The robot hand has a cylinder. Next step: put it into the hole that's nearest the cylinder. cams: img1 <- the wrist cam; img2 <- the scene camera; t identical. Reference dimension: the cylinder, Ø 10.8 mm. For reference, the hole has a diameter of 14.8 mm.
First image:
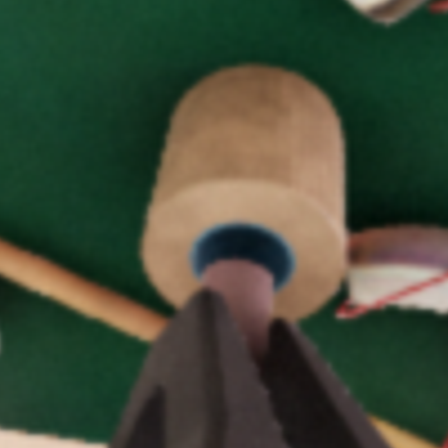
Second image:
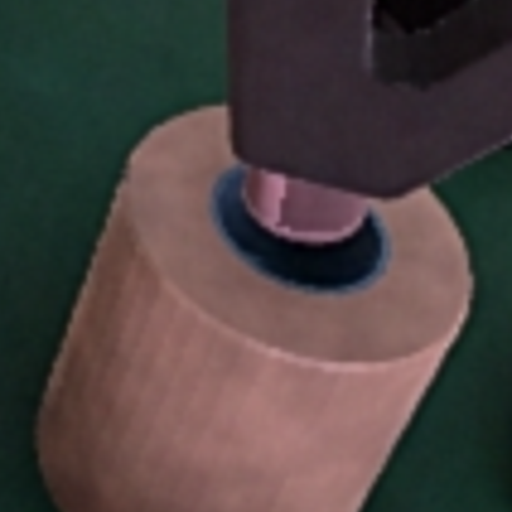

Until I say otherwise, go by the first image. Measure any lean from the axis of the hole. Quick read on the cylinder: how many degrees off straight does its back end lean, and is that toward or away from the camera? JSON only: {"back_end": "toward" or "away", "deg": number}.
{"back_end": "away", "deg": 11}
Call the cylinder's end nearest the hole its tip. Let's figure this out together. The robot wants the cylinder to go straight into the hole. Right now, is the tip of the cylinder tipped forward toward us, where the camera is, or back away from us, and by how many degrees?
Forward toward us, 11 degrees.
